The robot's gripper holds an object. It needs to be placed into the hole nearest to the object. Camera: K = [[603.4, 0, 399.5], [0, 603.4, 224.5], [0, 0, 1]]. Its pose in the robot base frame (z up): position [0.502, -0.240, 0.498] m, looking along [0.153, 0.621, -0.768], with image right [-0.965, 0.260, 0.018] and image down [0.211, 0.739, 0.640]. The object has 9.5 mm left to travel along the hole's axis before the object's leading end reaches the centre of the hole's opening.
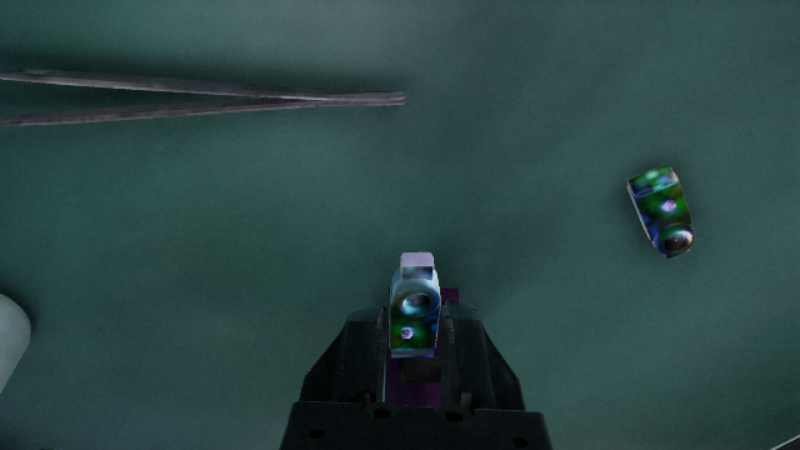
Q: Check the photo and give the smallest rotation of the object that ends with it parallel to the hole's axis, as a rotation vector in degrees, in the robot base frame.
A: [1, 0, 1]

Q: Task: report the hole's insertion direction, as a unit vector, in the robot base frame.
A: [0.28, 0.96, 0.00]
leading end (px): x=411, y=346
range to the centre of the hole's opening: 18.1 cm
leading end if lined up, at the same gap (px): x=428, y=346
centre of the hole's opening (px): x=426, y=367

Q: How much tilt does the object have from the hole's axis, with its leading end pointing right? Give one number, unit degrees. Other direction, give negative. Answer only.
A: -1.1

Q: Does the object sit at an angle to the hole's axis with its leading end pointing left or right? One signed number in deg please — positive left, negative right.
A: 1.1
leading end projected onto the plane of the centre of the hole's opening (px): x=410, y=367

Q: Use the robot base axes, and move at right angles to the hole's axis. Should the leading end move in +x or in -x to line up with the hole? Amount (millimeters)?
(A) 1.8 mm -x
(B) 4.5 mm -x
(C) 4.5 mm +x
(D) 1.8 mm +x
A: B
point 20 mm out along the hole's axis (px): x=429, y=321

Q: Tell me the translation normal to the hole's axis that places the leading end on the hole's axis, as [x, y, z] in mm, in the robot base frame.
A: [-4.5, 1.3, 0.1]

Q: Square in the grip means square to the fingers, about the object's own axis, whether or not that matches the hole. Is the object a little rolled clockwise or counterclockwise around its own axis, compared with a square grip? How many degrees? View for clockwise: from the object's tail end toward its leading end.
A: counterclockwise, 4.6°

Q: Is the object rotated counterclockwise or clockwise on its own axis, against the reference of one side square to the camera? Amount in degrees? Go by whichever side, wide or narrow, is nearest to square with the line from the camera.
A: counterclockwise, 6.9°
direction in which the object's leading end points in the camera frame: [-0.04, 0.76, 0.65]

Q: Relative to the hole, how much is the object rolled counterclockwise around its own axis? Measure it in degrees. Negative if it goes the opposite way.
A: 3.3

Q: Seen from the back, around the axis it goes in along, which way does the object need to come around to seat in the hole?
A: Clockwise
